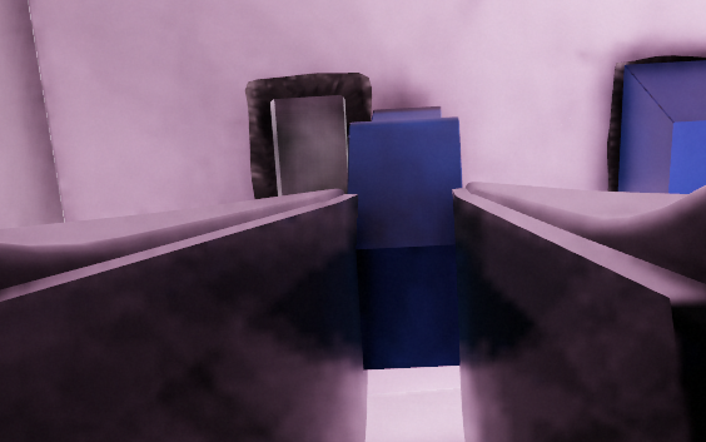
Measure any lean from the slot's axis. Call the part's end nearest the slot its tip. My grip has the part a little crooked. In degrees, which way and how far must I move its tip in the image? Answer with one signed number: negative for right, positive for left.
5°

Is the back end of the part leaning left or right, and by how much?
Left, 5°

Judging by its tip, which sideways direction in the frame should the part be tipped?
Left

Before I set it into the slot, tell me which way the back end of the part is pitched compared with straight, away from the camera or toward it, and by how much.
Toward the camera by 8°

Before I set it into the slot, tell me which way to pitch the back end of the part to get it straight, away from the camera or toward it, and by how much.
Away from the camera by 8°

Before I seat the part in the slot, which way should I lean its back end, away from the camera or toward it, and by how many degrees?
Away from the camera, by 8 degrees.

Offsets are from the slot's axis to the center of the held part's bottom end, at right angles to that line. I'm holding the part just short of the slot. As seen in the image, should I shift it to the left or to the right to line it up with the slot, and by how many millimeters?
To the left, 9.5 mm
